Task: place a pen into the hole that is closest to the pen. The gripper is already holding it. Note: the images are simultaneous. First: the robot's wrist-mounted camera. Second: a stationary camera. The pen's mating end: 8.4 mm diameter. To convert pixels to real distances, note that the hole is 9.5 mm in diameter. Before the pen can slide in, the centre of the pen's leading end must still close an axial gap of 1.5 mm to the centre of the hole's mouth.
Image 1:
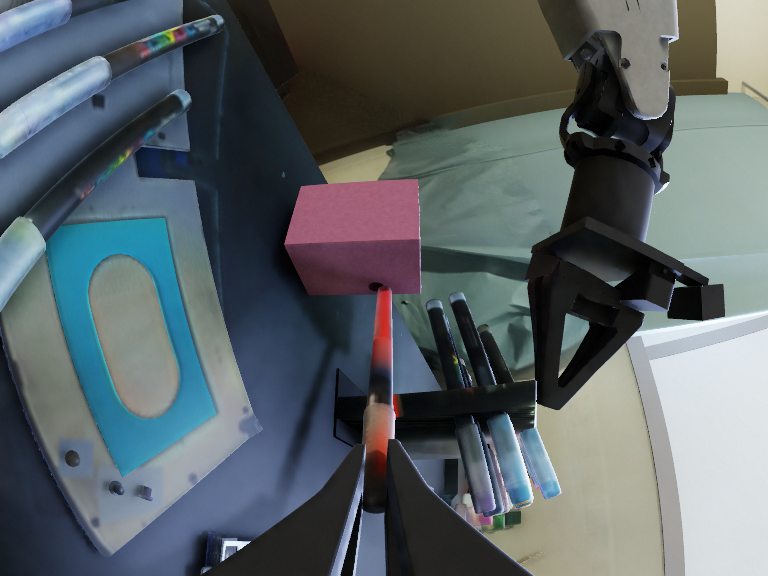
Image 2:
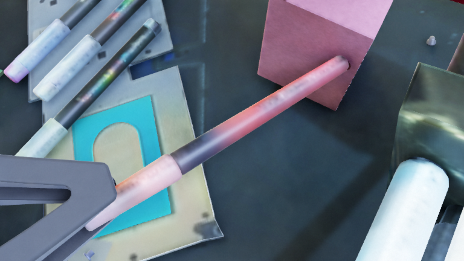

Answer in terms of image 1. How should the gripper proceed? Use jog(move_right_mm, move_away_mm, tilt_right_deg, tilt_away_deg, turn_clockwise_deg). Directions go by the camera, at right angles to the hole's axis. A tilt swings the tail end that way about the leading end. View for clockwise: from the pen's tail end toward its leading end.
jog(-4.9, -0.3, 0, 27, 0)
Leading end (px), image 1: (384, 290)
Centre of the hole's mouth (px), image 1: (376, 287)
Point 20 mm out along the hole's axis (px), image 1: (374, 317)
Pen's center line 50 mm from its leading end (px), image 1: (382, 345)
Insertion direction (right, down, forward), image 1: [0.04, -0.84, 0.55]
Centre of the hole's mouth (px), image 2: (341, 63)
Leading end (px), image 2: (344, 61)
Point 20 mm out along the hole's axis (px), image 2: (323, 97)
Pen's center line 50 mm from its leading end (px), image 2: (255, 116)
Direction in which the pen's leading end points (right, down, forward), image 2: [0.81, -0.50, 0.30]
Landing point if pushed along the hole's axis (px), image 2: (345, 59)
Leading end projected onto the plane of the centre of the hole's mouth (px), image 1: (384, 287)

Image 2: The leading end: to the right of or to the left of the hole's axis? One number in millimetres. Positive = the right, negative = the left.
0.9
